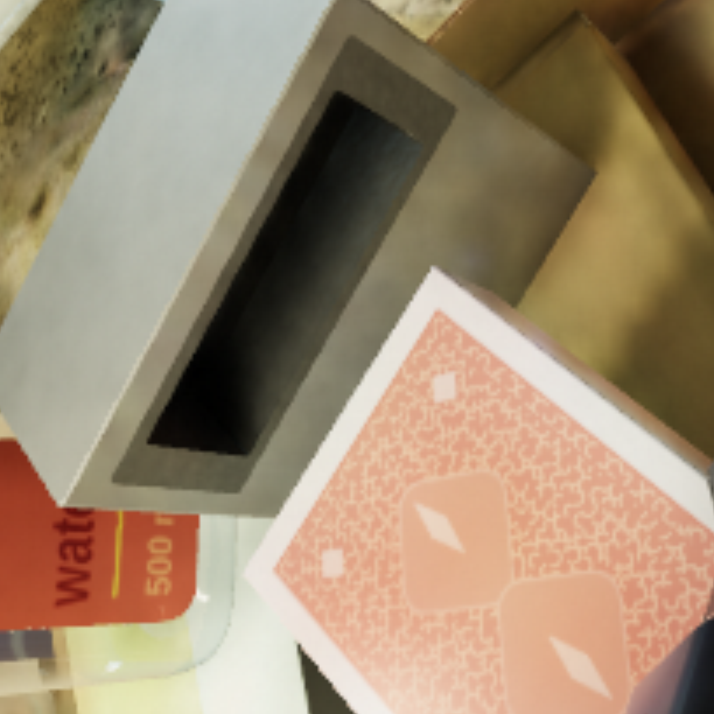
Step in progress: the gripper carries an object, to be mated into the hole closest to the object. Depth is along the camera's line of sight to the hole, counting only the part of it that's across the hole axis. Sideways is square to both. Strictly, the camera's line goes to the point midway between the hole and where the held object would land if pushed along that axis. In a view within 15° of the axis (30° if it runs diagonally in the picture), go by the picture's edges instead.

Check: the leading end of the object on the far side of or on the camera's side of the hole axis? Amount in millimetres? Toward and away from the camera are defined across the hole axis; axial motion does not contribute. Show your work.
Leading end at (368, 428), hole at (288, 289)
Gap along the axis ≈ 18.1 mm
Pushed straight in, it lands at (317, 378)
Its miss has a component of 85.5 px away from the camera
Scale that way ≈ 4.24 px/mm
Offset = 85.5 / 4.24 = 20.2 mm
Answer: 20.2 mm to the far side
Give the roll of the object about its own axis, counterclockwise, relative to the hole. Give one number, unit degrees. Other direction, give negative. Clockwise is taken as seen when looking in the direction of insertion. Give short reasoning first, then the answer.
Across its leading end, its midline runs from (277, 572) to (464, 278)
Matched to the hole, that would run from (281, 572) to (460, 276)
So it's rolled about 2° clockwise
Answer: -2
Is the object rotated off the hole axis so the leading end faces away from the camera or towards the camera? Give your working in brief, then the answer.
Leading end at (368, 428)
50 mm back along its center line: (554, 606)
If it were straight, that would be at (544, 604)
The difference has a component of 10.0 px away from the camera
At about 2.71 px/mm, that's 10.0 / 2.71 = 3.7 mm
Its rear end leans asin(3.7 / 50) = 4° that way, so its leading end points towards the camera
Answer: towards
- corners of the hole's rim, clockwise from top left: (336, 88), (426, 143), (248, 457), (142, 444)
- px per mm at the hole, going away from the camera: 4.7
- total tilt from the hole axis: 4°
